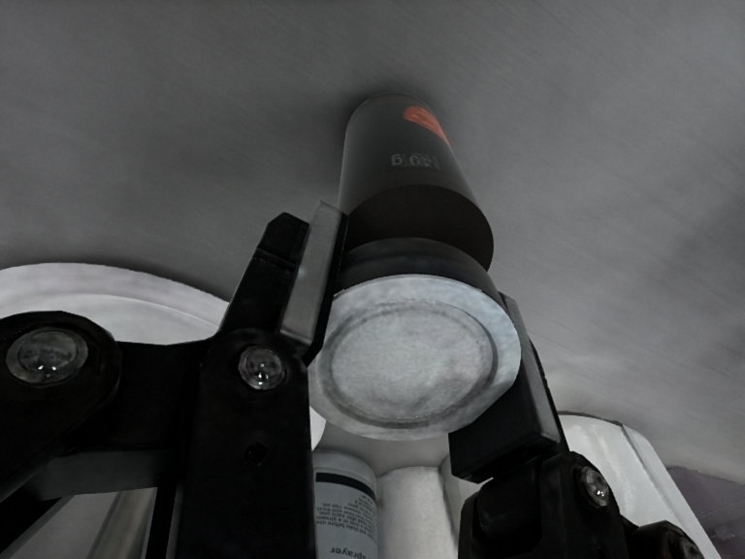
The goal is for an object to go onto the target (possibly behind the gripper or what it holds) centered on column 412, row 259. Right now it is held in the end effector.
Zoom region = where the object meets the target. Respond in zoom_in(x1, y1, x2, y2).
zoom_in(200, 100, 580, 480)
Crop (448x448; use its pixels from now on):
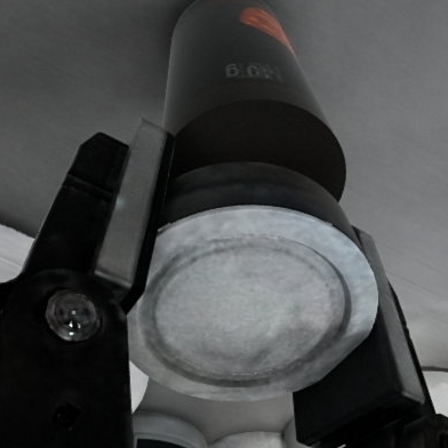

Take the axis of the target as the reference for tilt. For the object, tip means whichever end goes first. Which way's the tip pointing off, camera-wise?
Away from the camera.

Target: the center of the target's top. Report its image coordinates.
[250, 187]

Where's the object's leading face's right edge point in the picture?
[354, 249]

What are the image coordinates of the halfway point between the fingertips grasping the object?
[235, 204]

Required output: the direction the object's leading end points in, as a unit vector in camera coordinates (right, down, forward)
[-0.01, -0.55, 0.84]

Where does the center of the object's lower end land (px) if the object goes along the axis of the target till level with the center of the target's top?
[228, 189]

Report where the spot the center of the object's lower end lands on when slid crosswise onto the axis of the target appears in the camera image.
[263, 262]
